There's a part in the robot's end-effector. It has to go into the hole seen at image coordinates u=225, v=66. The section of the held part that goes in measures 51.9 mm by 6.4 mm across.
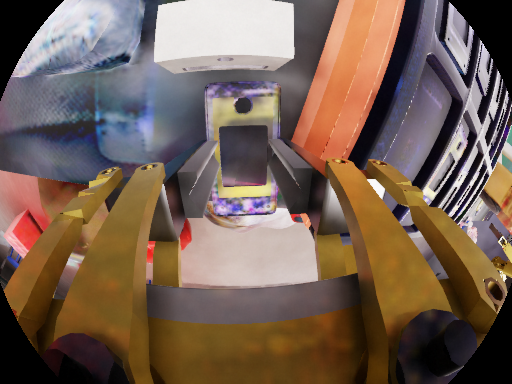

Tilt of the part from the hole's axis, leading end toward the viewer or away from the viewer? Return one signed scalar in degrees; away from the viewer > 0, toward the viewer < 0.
0
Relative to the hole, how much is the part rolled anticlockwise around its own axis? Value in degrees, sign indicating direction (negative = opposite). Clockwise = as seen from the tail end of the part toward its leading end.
5
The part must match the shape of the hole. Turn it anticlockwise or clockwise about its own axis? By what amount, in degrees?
clockwise, 5 degrees
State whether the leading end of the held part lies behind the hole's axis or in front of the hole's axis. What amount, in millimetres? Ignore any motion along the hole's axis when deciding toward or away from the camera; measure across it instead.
Can't tell exactly from this view: probably between 11.0 mm in front and 3.0 mm behind. I'd look again from closer, or from another side.
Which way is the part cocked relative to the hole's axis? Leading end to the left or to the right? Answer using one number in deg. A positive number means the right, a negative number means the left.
-1
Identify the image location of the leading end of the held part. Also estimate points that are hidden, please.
(242, 81)
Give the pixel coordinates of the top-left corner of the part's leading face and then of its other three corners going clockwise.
(206, 83), (279, 81), (277, 82), (207, 84)
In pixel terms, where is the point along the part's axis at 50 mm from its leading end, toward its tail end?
(243, 151)
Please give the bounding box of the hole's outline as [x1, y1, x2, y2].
[185, 66, 265, 70]
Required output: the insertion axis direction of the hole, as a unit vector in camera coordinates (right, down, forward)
[0.01, -0.90, -0.44]
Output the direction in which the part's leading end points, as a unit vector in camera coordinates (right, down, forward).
[0.00, -0.90, -0.44]
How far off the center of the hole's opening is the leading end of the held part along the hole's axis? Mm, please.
11.8 mm
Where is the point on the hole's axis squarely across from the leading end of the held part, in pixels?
(225, 82)
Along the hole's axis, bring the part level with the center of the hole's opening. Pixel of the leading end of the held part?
(242, 65)
